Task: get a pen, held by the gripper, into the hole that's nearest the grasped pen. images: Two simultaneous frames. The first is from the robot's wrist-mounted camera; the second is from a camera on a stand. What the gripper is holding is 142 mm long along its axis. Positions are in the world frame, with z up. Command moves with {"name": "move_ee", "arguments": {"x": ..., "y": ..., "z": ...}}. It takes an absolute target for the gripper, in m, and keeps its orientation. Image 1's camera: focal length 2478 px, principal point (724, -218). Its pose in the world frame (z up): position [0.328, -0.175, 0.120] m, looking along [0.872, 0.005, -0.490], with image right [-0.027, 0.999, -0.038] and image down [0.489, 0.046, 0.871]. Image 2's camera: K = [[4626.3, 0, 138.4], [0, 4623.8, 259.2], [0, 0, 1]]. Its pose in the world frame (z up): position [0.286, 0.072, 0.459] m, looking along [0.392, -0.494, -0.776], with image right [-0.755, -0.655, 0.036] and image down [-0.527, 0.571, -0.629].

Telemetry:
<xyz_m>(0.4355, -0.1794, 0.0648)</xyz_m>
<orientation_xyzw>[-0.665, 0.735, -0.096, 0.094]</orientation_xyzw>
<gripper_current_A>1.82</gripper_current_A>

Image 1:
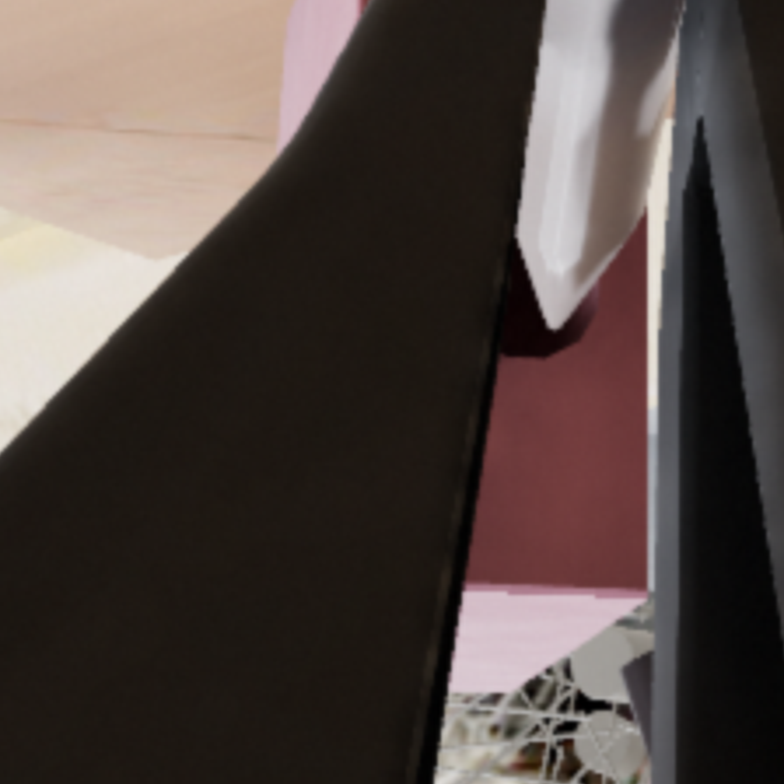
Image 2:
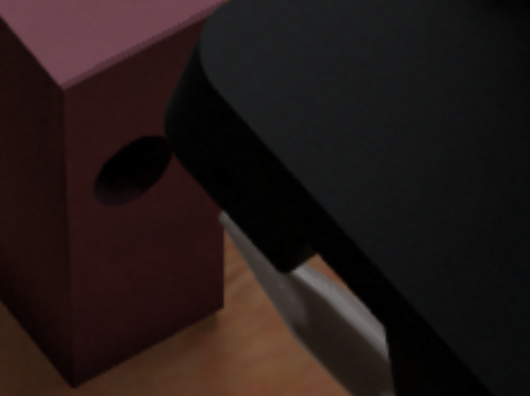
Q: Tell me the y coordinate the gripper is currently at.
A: -0.1794

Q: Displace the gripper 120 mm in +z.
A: {"name": "move_ee", "arguments": {"x": 0.4355, "y": -0.1794, "z": 0.1848}}
